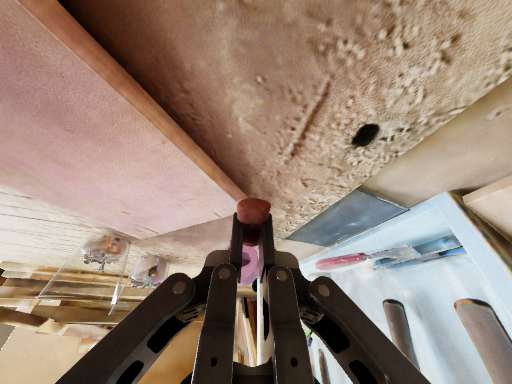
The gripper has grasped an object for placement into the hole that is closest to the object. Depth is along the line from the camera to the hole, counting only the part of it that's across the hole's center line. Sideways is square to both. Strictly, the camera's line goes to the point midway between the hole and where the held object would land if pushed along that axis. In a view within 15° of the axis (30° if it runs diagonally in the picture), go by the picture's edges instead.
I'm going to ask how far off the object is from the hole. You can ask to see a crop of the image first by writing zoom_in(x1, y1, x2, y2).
zoom_in(210, 180, 310, 280)
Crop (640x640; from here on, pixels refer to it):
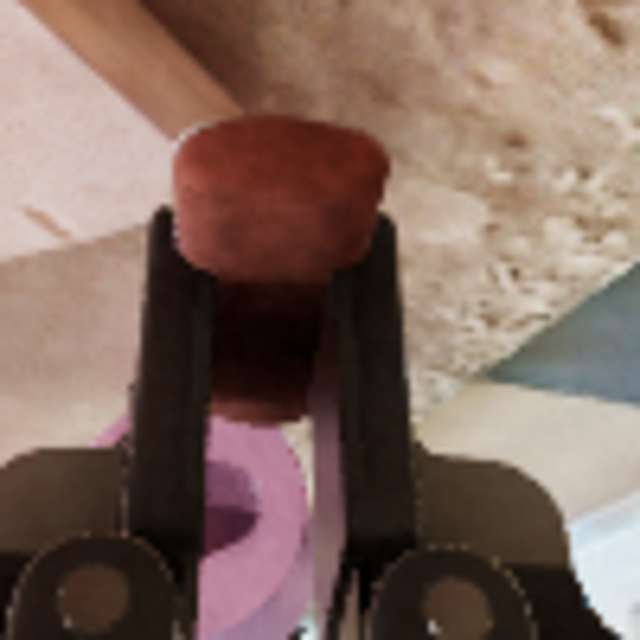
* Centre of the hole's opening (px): x=185, y=508
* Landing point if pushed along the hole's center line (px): x=290, y=531
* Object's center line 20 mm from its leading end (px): x=268, y=282
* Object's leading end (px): x=257, y=383
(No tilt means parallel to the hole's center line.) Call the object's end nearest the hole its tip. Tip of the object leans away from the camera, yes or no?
No
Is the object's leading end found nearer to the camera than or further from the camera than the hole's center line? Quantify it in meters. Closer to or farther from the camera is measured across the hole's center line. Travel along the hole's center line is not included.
Nearer, 0.009 m
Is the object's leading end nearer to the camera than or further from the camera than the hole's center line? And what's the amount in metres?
Nearer, 0.009 m
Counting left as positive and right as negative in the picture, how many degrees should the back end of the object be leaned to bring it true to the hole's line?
10°
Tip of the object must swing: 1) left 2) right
2
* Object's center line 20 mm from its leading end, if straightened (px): x=239, y=305
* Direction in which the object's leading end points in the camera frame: [-0.08, 0.70, 0.71]
